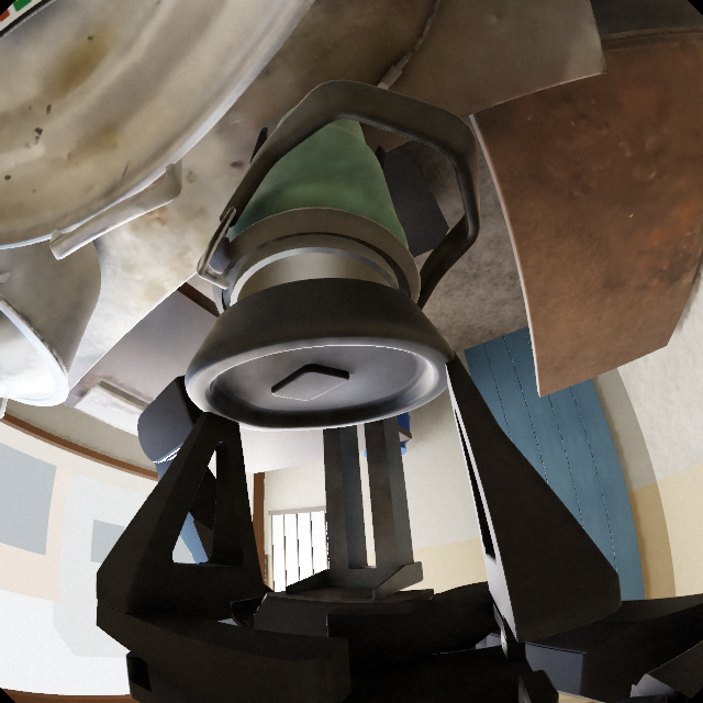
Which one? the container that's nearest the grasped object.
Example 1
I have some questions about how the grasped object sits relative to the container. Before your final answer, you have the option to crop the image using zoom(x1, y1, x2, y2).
zoom(230, 150, 580, 500)
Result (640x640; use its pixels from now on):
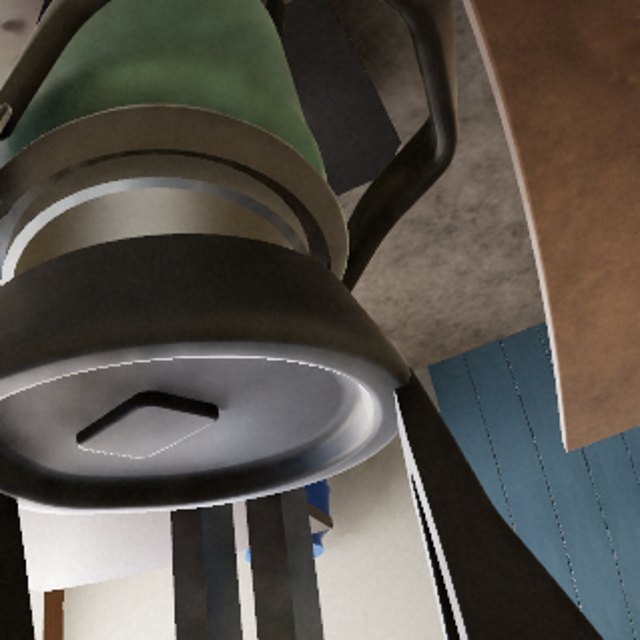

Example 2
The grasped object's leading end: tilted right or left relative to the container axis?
Left

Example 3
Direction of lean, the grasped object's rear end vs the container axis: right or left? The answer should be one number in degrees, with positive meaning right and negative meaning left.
3

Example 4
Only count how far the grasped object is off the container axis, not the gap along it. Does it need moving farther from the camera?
Yes.

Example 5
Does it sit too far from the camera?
No.

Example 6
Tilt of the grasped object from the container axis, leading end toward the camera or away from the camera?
Toward
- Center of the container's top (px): [158, 302]
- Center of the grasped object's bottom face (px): [156, 360]
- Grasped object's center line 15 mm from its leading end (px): [162, 434]
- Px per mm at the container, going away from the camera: 2.9
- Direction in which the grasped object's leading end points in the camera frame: [-0.11, -0.89, 0.43]
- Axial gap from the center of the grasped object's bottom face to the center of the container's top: 20.0 mm
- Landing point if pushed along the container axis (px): [156, 281]
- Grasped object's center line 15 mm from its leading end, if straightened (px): [157, 430]
